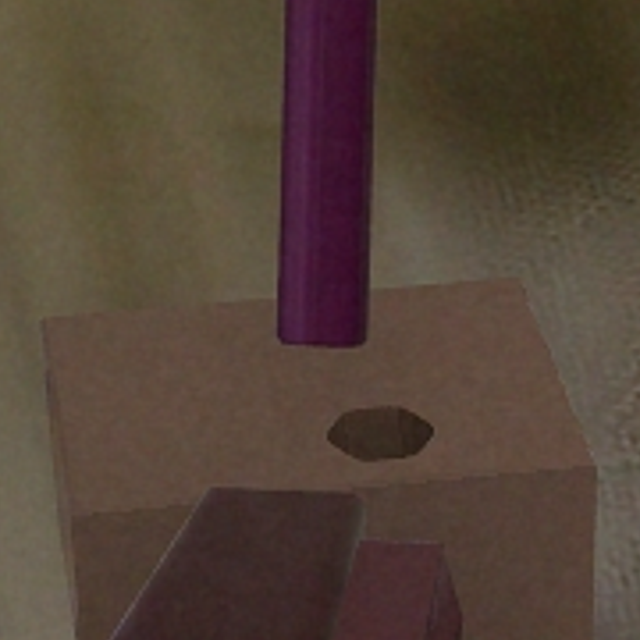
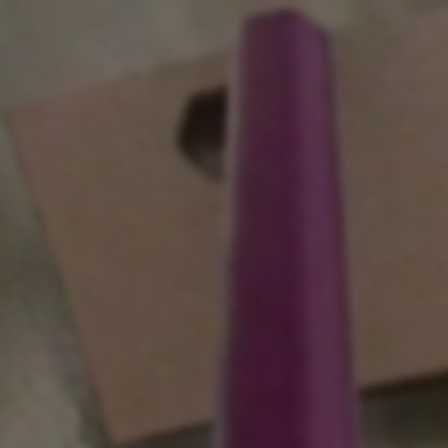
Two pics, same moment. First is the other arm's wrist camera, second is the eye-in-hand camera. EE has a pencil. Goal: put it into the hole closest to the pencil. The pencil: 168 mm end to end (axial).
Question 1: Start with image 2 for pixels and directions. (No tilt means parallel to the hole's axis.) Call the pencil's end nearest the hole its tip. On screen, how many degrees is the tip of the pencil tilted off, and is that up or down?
26°, up
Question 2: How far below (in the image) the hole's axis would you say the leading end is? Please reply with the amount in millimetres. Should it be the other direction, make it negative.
-7.6
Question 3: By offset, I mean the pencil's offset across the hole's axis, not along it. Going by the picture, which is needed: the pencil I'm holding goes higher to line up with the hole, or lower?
lower
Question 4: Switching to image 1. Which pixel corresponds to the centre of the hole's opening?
[380, 433]
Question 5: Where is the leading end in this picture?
[322, 344]
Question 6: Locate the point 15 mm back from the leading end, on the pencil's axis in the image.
[327, 175]
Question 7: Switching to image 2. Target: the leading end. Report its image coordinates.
[280, 45]
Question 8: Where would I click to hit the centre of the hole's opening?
[230, 132]
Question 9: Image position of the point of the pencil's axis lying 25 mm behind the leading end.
[281, 152]
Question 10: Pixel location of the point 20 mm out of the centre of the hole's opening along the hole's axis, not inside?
[227, 122]
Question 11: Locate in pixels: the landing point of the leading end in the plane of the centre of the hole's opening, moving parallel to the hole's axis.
[278, 58]
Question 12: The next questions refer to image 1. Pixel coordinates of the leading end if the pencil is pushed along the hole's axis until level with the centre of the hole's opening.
[326, 474]
